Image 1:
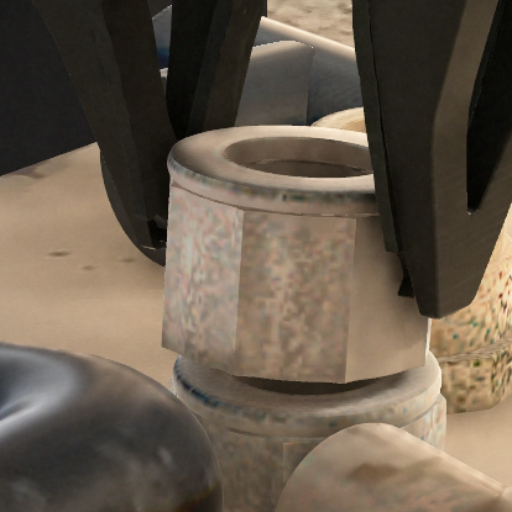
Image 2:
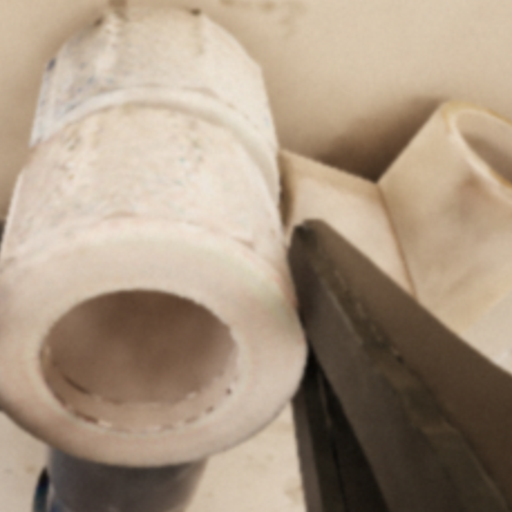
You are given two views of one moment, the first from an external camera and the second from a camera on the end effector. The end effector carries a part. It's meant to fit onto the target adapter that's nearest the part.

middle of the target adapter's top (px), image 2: (152, 201)
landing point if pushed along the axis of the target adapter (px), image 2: (141, 203)
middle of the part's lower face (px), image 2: (141, 218)
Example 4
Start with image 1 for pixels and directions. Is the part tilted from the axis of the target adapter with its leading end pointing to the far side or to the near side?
near side
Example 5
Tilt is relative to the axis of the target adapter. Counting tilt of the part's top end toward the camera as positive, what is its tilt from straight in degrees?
-5°
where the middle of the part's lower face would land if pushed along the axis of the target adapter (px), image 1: (295, 361)
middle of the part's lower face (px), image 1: (295, 342)
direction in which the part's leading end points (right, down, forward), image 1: [-0.07, 0.96, 0.26]
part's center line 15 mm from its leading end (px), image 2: (140, 291)
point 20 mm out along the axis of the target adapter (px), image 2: (153, 309)
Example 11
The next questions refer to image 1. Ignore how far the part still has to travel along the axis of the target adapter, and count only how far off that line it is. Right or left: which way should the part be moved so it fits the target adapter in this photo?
right
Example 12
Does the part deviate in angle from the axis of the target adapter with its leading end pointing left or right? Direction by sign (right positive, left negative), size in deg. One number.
-3
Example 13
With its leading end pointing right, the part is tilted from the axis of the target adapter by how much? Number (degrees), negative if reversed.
-3
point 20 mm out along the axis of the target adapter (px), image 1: (308, 229)
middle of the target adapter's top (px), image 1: (306, 363)
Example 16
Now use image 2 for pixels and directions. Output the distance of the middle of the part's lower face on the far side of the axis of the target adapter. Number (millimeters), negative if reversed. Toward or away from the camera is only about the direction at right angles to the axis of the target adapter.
0
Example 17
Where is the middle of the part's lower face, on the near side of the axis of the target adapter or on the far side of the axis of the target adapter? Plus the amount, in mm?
0 mm
